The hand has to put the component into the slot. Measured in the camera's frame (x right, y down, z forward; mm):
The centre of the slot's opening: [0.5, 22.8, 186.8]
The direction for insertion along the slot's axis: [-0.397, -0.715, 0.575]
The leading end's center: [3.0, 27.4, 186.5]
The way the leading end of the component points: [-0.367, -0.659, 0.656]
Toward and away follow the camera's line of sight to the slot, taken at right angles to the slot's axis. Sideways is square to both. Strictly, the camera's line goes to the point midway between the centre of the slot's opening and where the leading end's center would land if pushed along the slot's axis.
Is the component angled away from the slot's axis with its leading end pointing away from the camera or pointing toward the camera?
away
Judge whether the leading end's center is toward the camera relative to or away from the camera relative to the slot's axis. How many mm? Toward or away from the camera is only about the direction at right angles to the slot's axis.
away, 3 mm
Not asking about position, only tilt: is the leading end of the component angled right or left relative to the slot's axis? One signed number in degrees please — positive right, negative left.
0
